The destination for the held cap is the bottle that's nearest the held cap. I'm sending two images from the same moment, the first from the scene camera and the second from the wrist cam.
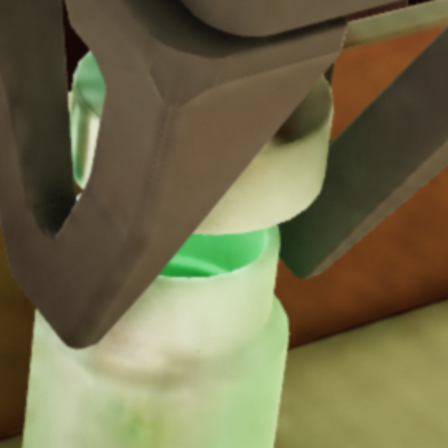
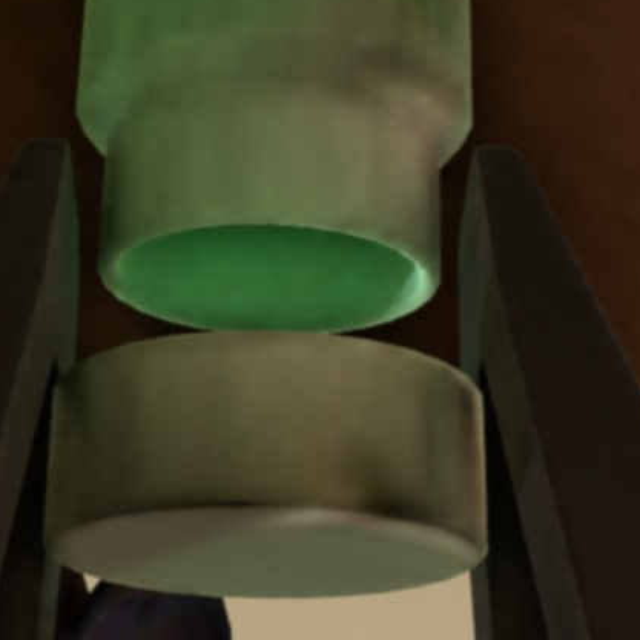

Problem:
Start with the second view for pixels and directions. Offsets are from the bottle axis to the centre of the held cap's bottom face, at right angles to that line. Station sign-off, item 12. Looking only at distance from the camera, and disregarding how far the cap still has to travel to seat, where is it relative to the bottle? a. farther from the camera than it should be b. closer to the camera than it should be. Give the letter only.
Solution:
b

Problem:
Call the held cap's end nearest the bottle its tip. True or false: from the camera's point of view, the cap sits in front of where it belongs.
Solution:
True
